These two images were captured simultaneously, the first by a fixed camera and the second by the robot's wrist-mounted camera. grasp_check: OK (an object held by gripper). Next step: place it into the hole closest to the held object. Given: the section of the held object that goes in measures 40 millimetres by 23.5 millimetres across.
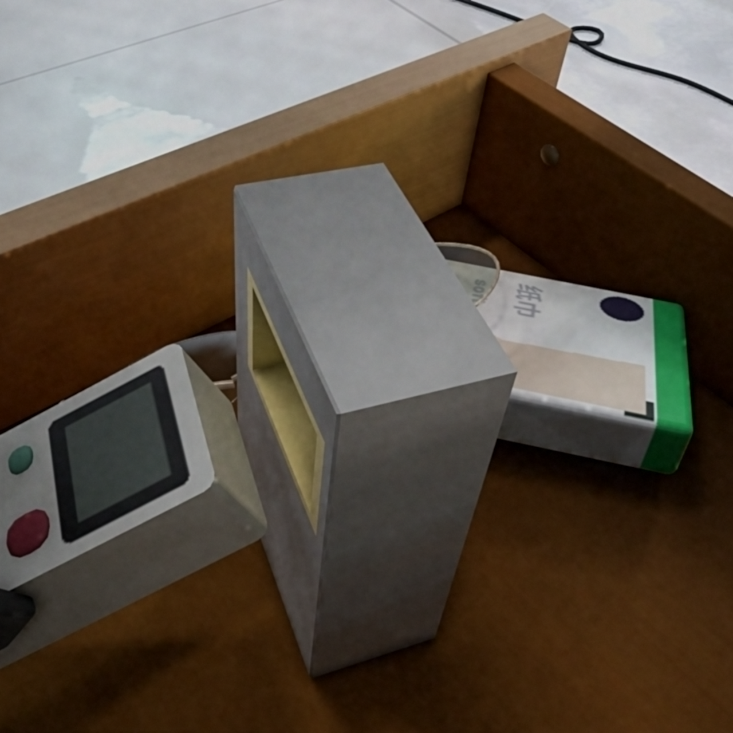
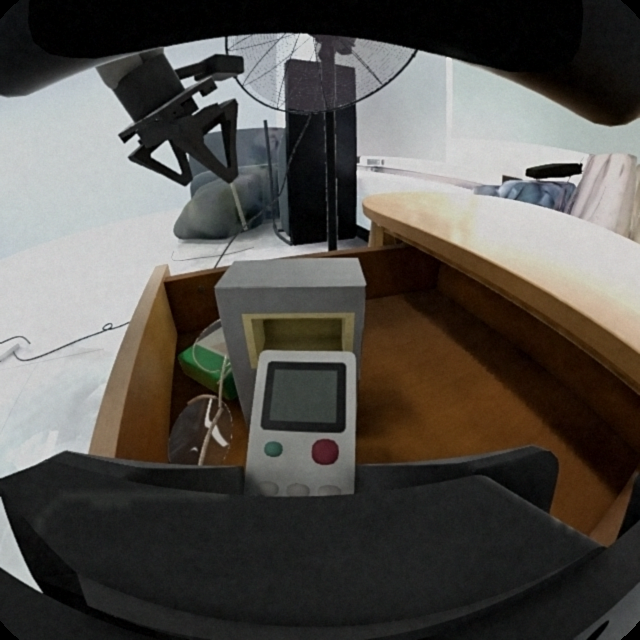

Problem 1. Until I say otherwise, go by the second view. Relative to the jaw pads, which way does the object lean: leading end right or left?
Right

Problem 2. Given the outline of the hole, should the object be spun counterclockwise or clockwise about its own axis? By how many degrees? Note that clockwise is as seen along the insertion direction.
1° clockwise

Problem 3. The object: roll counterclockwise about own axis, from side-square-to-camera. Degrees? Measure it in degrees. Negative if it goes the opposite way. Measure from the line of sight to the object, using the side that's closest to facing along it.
6

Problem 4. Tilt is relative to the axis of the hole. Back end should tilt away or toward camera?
toward

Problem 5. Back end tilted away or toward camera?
away

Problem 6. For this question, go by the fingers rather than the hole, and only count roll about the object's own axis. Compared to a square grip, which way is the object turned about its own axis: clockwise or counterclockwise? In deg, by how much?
7° counterclockwise
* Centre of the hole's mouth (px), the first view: [281, 398]
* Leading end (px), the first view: [223, 434]
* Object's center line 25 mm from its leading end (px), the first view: [122, 487]
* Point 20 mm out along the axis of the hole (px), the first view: [191, 419]
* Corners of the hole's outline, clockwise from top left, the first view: [252, 286], [317, 434], [310, 514], [252, 369]
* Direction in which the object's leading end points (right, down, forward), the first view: [0.88, -0.46, -0.08]
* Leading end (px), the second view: [309, 362]
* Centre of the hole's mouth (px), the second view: [299, 342]
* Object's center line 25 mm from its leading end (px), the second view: [306, 417]
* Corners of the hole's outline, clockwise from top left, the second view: [250, 318], [345, 317], [343, 364], [258, 364]
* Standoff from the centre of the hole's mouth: 14.5 mm
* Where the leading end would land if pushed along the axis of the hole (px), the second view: [310, 344]
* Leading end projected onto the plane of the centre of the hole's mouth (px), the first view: [288, 419]
